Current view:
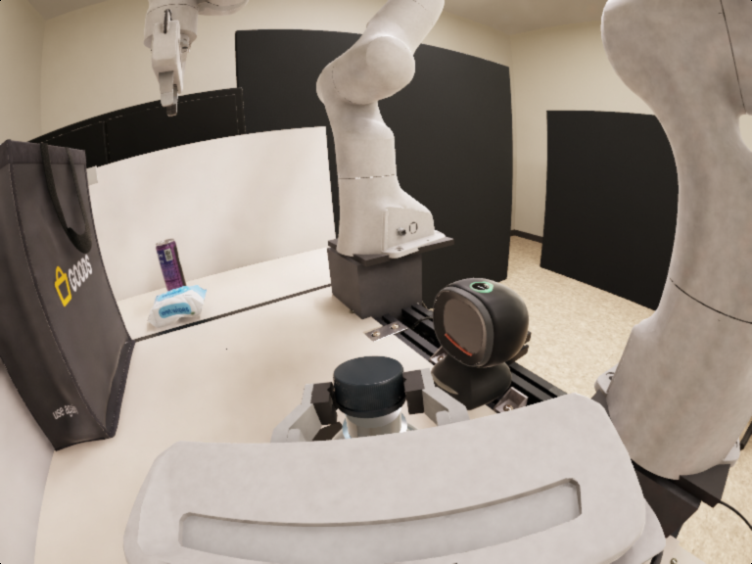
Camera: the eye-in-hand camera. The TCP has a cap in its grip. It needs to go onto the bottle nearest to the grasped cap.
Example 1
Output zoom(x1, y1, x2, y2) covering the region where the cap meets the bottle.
zoom(310, 350, 410, 450)
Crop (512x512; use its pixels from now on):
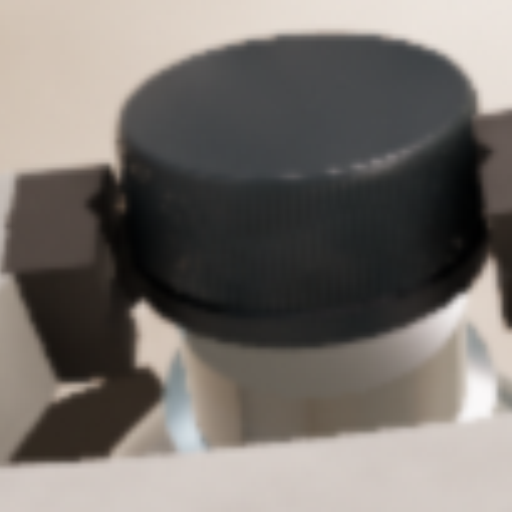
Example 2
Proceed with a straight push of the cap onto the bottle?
No. Swing the cap's upper end 14° toward the camera, pivoting on its lower end. Then push it straight on.
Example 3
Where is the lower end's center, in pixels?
[311, 252]
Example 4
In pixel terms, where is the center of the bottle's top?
[318, 290]
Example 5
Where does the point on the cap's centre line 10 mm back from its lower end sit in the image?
[302, 172]
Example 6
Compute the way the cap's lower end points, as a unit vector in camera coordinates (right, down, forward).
[0.09, 0.98, 0.16]
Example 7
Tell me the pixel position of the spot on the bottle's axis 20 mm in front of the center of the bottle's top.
[305, 157]
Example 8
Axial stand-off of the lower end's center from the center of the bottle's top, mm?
6.4 mm
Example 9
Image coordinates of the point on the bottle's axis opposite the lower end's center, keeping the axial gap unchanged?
[314, 250]
